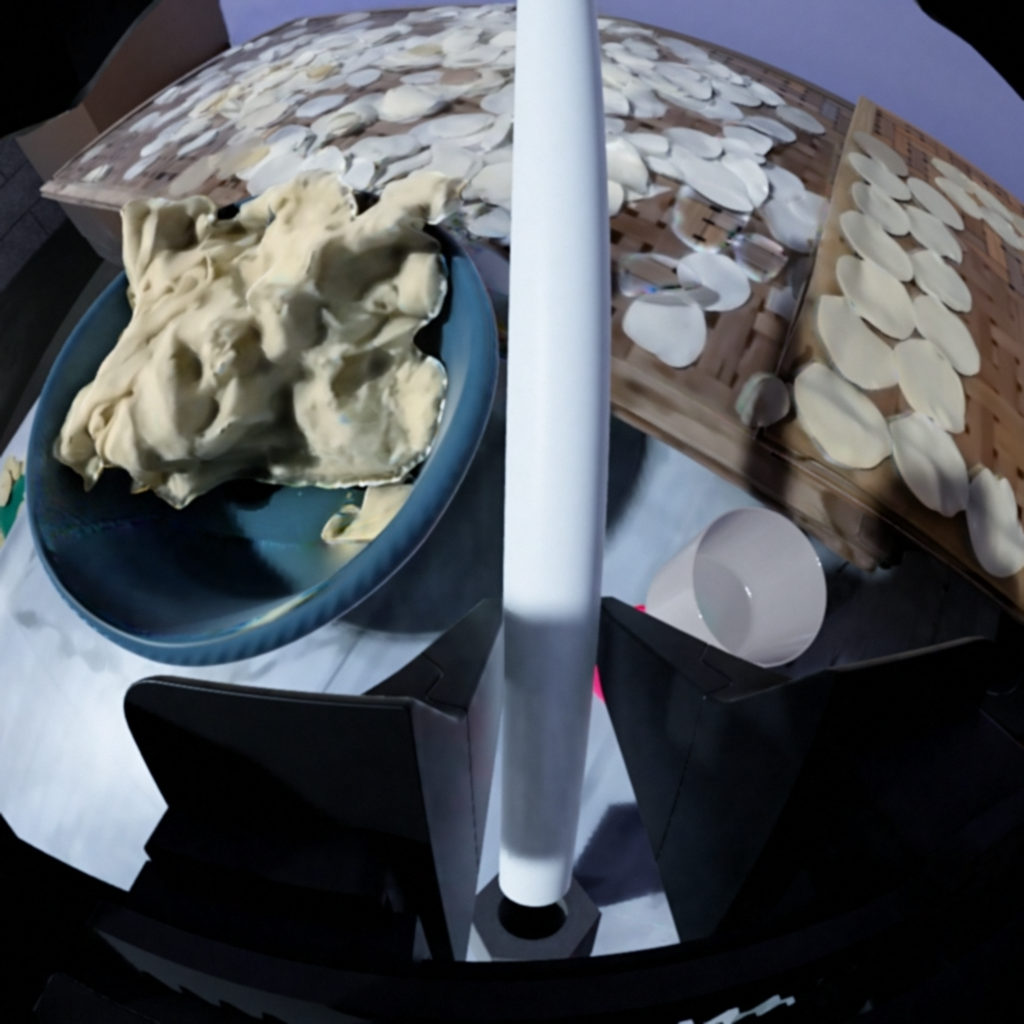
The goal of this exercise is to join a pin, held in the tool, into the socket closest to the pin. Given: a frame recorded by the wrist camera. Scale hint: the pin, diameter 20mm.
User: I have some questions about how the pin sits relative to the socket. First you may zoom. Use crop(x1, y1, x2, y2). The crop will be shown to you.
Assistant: crop(370, 664, 730, 1024)
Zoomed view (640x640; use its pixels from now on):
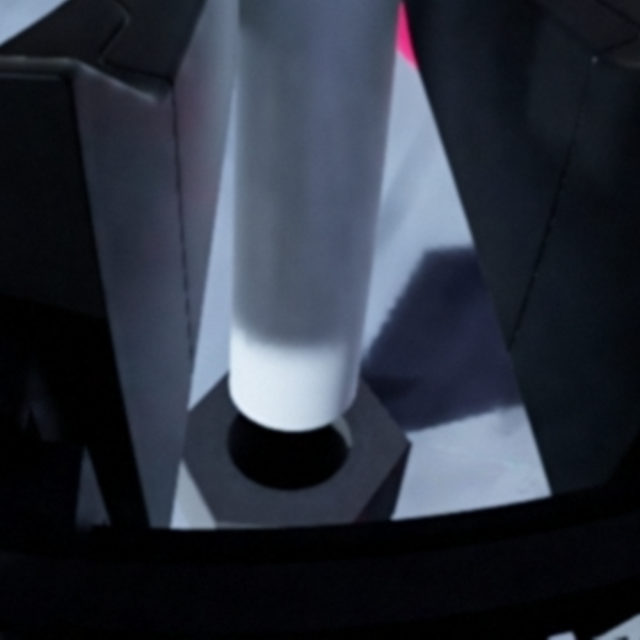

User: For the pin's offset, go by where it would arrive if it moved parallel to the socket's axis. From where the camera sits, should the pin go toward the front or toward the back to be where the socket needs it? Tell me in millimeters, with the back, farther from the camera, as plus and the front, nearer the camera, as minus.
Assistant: +6.0 mm

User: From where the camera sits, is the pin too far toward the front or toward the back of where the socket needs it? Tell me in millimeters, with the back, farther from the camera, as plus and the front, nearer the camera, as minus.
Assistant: -6.0 mm

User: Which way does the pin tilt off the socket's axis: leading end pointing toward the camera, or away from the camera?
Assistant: Toward

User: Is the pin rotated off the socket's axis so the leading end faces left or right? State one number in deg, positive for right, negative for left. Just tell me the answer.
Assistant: -1
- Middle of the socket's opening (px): (288, 440)
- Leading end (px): (293, 385)
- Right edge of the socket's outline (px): (351, 441)
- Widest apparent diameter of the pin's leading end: 125 px
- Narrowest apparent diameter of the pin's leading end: 88 px
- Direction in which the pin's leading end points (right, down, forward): [-0.02, 0.99, 0.15]
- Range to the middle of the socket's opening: 18.3 cm
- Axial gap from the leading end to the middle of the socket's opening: 29.4 mm
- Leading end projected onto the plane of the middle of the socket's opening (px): (289, 466)
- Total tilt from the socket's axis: 6°
